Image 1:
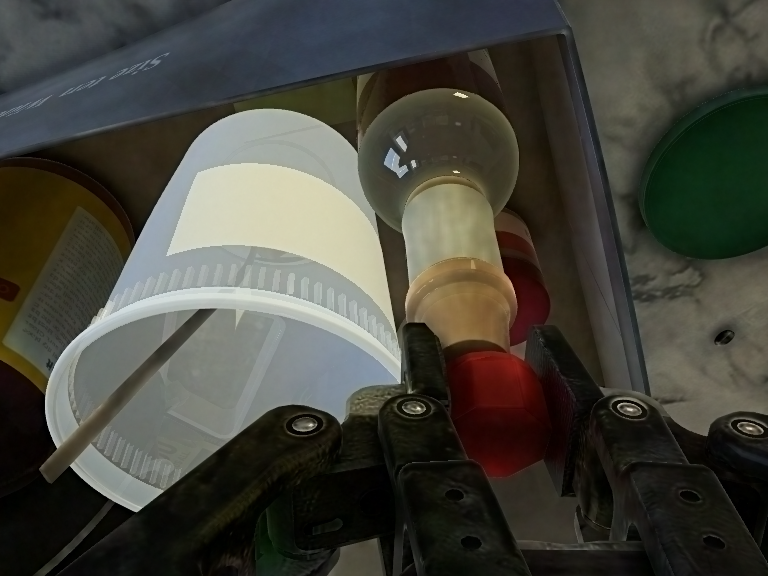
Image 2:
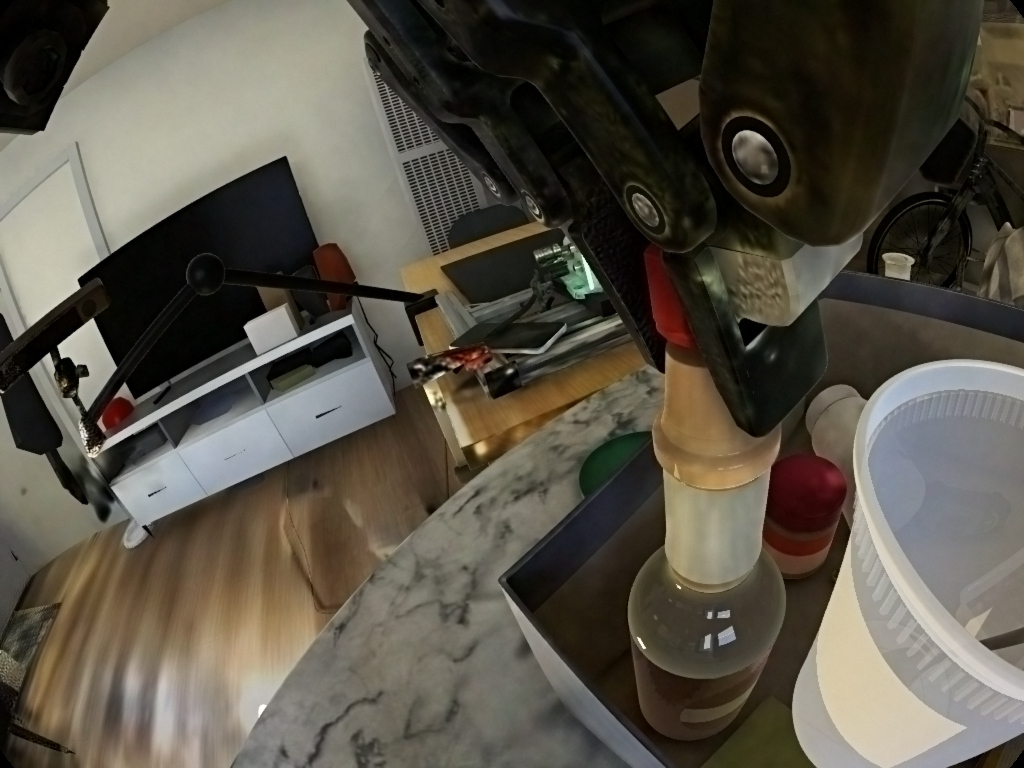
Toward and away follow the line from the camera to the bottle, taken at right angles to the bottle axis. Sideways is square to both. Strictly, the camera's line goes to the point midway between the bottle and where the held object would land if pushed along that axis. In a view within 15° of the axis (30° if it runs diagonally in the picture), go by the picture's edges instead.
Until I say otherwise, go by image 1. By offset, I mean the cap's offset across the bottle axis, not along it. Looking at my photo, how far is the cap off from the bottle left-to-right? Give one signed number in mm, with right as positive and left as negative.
+2.0 mm

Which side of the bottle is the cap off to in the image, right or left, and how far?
Right, 2.0 mm

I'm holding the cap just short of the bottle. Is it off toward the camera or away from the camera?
It's off away from the camera.
